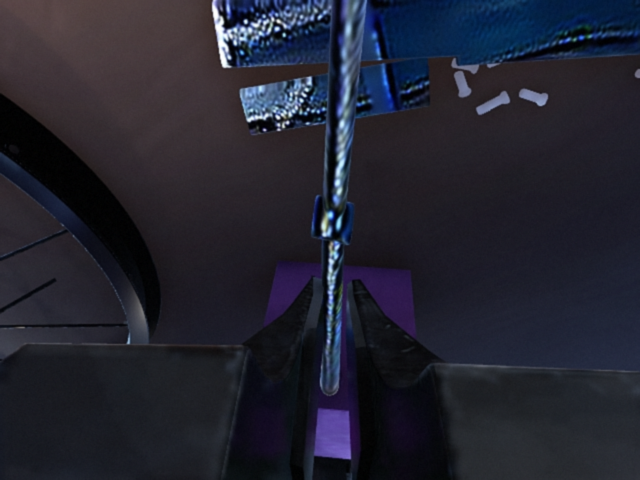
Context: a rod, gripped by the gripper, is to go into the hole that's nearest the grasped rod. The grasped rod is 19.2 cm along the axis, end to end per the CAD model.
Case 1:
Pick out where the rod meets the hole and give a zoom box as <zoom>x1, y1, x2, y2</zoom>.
<zoom>270, 330, 390, 450</zoom>
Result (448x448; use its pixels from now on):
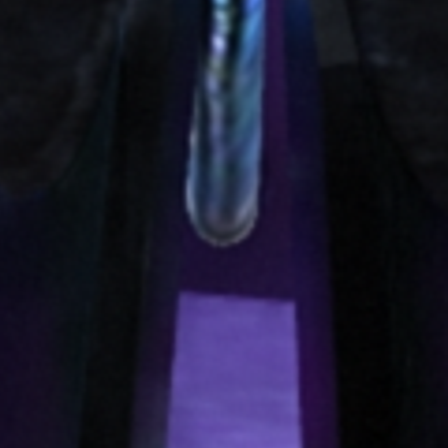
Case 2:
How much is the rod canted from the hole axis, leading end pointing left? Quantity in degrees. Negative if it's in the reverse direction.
0
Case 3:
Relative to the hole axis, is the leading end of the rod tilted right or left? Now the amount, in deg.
0°
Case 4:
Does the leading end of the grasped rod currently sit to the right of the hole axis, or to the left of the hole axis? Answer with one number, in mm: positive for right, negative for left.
0
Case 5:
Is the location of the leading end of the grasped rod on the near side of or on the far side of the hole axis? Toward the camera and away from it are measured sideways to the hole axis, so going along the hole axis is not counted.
near side
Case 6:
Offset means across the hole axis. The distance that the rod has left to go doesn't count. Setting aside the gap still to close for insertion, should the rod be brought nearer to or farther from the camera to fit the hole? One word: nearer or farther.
farther
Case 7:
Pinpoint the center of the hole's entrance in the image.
(226, 180)
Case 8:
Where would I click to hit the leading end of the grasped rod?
(222, 207)
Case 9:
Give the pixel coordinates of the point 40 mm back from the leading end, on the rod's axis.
(237, 2)
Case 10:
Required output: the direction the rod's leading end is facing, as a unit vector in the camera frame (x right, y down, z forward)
[-0.02, 0.73, 0.69]
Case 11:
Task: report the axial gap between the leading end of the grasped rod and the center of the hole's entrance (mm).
5 mm
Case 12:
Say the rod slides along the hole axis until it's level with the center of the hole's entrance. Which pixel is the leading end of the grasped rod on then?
(221, 231)
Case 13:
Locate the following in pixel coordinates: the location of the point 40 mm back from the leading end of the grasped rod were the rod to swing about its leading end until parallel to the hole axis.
(234, 1)
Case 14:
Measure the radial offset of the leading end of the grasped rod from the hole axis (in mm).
6 mm
